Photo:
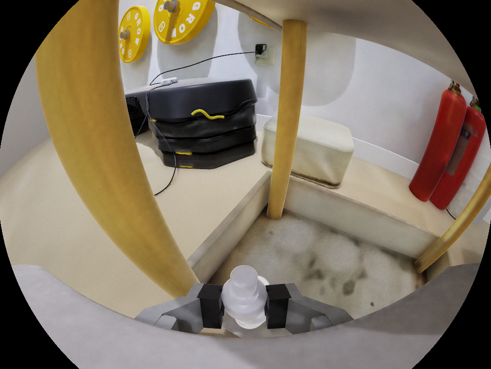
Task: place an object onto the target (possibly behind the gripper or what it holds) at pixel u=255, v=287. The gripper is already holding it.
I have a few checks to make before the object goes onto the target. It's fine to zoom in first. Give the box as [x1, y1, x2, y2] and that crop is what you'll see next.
[180, 249, 300, 369]
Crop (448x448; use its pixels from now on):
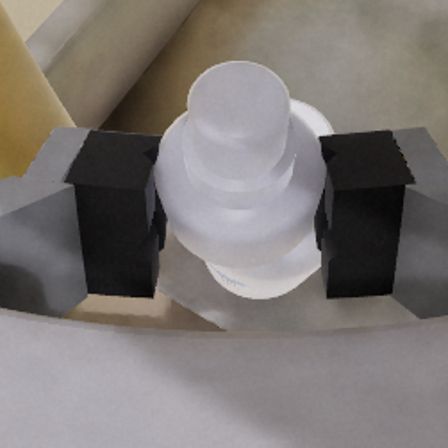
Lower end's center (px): (240, 199)
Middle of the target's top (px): (282, 143)
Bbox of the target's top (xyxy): [229, 97, 335, 192]
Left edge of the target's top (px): (229, 144)
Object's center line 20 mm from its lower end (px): (239, 150)
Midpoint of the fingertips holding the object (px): (240, 173)
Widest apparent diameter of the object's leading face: 151 px
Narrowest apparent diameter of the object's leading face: 132 px
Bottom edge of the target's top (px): (284, 193)
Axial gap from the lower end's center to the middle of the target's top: 2.7 mm
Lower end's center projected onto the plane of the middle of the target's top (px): (240, 202)
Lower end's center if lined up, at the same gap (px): (283, 138)
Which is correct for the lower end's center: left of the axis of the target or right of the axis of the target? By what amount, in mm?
Left, 6.5 mm
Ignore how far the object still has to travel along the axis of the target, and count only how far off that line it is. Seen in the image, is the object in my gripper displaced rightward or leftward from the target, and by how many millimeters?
Leftward, 6.5 mm
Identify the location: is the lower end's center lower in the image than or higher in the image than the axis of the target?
Lower
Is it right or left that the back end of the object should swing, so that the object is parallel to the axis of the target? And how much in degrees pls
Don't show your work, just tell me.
0 degrees
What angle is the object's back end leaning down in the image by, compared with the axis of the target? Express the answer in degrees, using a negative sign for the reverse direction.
-6
